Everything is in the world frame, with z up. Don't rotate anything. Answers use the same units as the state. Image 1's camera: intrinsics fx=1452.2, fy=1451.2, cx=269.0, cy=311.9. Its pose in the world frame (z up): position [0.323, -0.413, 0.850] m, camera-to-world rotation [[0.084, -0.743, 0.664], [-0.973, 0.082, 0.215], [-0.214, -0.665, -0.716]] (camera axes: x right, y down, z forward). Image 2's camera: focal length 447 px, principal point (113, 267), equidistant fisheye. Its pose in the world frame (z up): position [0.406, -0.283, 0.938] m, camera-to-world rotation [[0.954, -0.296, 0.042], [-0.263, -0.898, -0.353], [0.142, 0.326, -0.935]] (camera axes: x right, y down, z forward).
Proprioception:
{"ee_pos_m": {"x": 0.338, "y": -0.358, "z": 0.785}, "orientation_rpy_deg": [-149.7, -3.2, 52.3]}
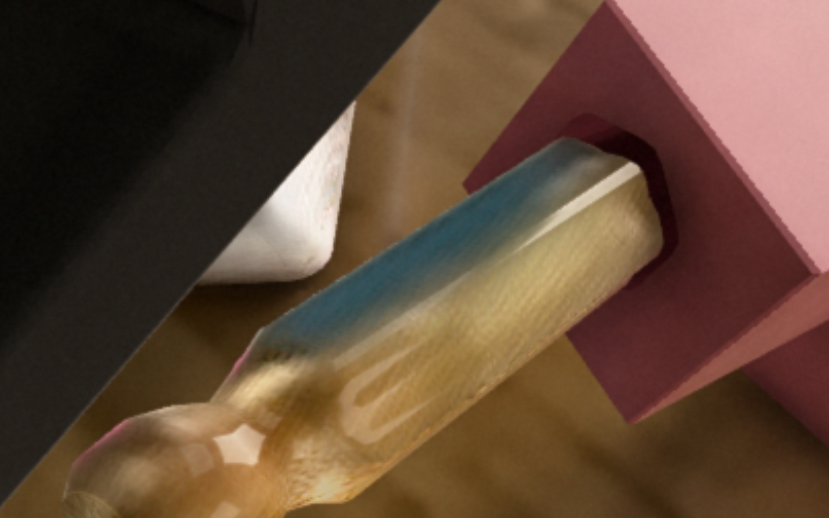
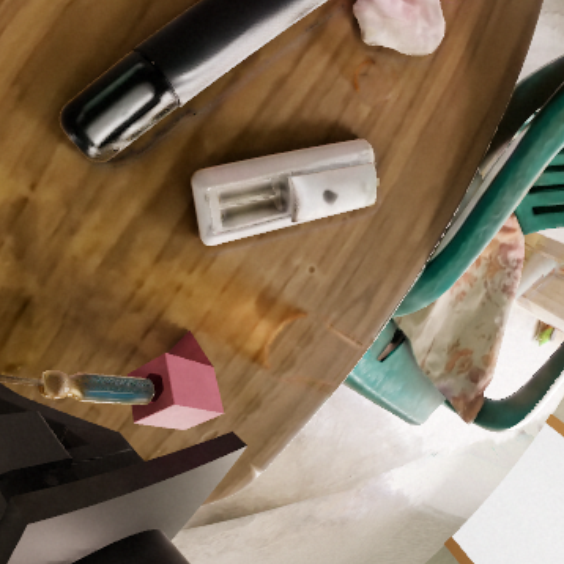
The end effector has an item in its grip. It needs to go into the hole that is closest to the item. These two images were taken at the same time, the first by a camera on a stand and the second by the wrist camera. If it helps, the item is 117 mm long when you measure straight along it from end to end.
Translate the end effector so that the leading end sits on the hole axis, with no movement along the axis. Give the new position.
{"x": 0.339, "y": -0.357, "z": 0.784}

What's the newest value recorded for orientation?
[-149.7, -3.2, 52.3]
